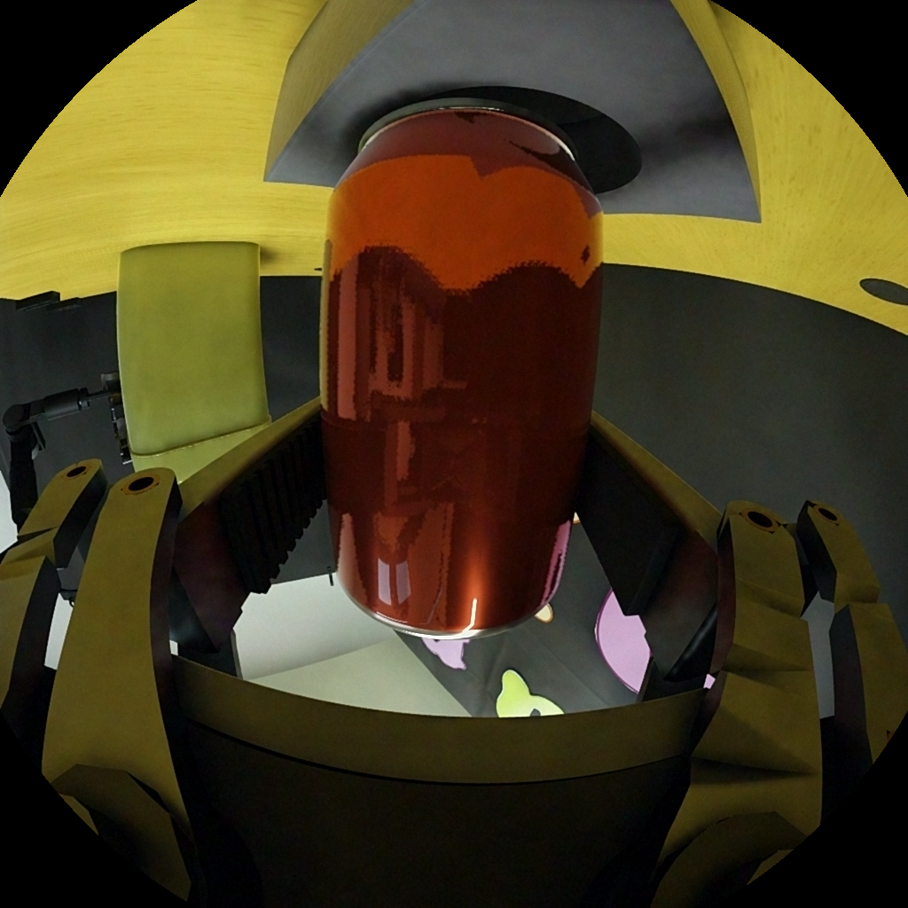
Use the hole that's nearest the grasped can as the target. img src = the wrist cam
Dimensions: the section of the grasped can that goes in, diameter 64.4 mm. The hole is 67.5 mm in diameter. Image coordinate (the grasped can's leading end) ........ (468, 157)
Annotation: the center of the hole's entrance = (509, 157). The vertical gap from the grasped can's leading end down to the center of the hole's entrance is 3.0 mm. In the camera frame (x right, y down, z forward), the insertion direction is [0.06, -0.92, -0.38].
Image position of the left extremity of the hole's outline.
(380, 155)
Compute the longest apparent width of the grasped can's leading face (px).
219 px
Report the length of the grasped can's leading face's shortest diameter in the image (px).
99 px
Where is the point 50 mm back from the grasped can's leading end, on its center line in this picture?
(458, 347)
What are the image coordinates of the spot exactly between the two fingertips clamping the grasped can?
(455, 423)
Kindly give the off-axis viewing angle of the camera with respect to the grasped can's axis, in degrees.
61°
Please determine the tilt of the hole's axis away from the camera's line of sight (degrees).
64°
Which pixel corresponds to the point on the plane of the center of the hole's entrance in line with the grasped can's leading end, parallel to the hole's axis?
(468, 148)
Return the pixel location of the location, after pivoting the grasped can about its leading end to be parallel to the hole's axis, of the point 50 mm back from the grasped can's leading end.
(455, 346)
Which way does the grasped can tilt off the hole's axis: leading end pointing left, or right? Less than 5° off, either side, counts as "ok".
ok
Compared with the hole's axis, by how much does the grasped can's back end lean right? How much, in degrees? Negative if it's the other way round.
1
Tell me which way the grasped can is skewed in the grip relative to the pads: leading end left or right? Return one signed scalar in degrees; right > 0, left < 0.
0
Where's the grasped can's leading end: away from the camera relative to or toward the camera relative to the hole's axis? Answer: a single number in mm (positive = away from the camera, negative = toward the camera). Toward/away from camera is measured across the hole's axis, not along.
-4
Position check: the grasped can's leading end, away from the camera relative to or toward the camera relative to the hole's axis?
Toward
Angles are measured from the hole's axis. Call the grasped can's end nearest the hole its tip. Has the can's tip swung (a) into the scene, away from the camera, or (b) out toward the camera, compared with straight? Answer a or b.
a
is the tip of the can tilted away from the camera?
yes
